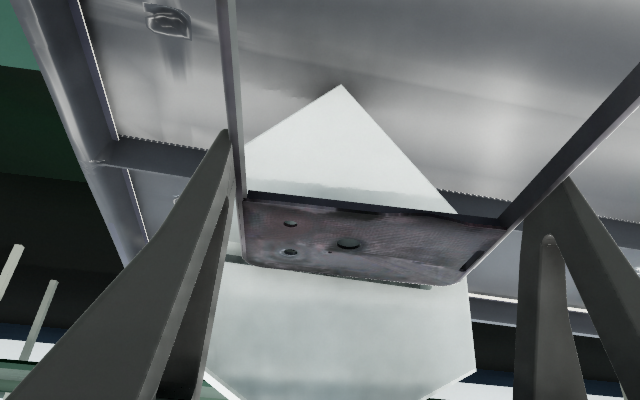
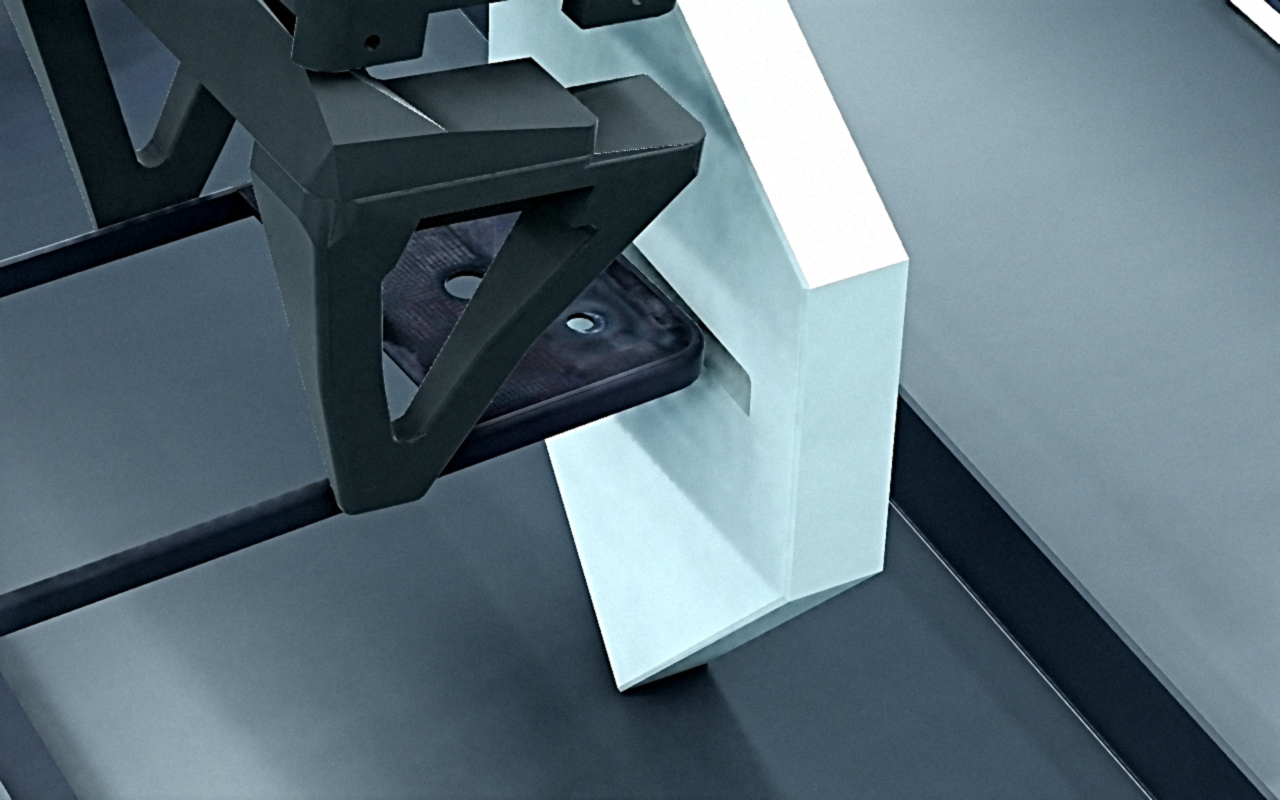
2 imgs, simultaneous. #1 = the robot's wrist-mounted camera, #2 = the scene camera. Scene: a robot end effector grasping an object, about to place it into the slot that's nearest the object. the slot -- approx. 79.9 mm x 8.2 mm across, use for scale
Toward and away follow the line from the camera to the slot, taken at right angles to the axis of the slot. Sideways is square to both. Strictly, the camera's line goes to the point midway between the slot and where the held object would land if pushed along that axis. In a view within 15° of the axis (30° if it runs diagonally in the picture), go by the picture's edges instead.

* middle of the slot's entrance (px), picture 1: (329, 266)
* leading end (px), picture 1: (350, 270)
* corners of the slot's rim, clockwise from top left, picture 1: (223, 240), (431, 270), (432, 290), (219, 261)
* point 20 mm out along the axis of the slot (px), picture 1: (341, 242)
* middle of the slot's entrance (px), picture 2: (633, 263)
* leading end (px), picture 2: (593, 236)
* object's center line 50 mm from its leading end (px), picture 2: (331, 325)
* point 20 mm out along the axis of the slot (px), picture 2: (525, 295)
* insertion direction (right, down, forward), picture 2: [0.88, -0.27, 0.39]
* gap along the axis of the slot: 3.9 mm
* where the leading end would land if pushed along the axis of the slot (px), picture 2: (614, 230)
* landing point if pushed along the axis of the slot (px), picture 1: (347, 274)
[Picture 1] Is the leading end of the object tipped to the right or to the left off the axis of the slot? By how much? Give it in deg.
right, 4 degrees
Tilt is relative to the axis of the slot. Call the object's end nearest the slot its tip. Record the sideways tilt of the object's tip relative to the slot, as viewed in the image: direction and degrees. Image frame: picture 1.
Right, 4°
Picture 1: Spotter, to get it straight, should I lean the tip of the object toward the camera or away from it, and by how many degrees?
Toward the camera, 3°
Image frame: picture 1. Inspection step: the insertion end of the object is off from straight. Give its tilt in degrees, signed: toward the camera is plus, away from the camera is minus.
-3°
